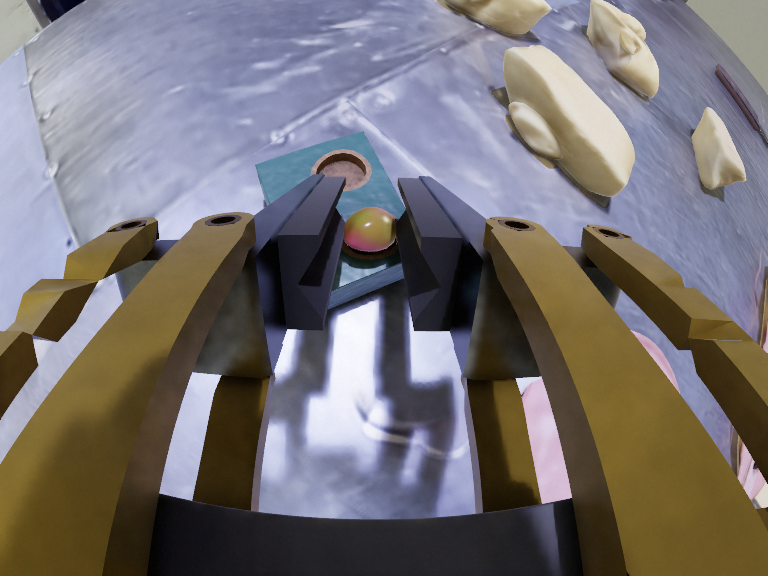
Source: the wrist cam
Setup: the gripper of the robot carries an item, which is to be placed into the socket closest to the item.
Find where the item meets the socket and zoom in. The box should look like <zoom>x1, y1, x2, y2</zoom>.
<zoom>310, 160, 450, 300</zoom>
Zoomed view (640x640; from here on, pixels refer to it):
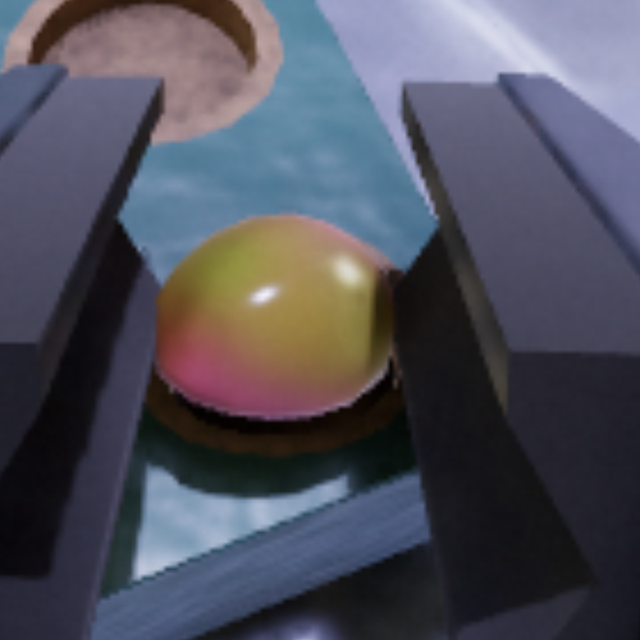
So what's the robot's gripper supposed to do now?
Swing the item's back end 8° left and 6° closer to the camera, pivoting on its lower end. Shift the item 1.6 mm right and 5.0 mm farther from the camera. Then guide it straight in.
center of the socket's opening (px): (284, 343)
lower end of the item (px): (266, 337)
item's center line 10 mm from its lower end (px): (301, 276)
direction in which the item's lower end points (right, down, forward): [-0.30, 0.32, 0.90]
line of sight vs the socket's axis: 25°
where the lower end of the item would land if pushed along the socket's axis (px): (252, 389)
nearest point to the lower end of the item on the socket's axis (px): (300, 288)
